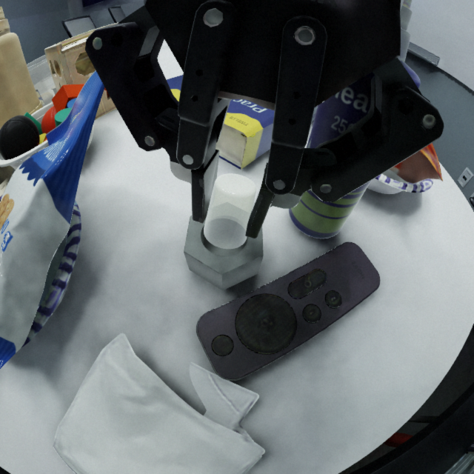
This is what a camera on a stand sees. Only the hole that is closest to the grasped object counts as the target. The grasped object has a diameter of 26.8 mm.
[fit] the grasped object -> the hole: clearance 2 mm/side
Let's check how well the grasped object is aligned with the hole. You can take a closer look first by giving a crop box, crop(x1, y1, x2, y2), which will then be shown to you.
crop(160, 160, 280, 280)
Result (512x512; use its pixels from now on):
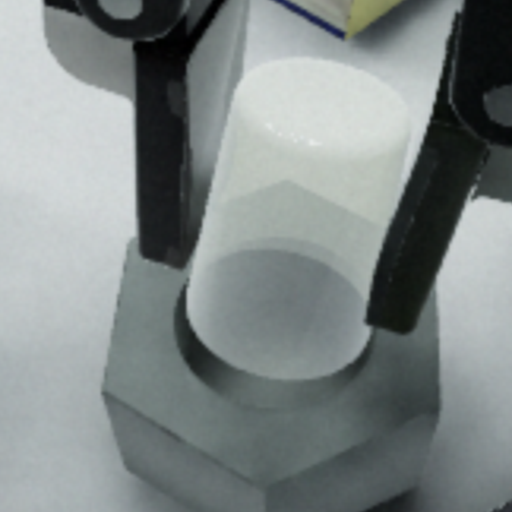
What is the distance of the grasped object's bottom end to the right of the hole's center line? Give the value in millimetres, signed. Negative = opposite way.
0
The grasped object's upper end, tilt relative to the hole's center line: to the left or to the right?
Right
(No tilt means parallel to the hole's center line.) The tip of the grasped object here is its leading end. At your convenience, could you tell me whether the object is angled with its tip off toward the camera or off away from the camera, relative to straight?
Toward
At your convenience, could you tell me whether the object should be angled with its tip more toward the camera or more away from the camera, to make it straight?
Away
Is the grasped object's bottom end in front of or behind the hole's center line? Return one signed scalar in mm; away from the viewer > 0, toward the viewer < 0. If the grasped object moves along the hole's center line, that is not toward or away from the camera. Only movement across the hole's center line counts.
-3
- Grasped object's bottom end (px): [279, 310]
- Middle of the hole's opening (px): [276, 317]
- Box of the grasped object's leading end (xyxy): [185, 249, 370, 380]
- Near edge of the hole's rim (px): [275, 408]
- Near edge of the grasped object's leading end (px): [282, 380]
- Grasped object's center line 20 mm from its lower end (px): [303, 200]
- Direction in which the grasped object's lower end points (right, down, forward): [-0.19, 0.70, 0.69]
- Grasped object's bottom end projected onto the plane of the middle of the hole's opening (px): [279, 334]
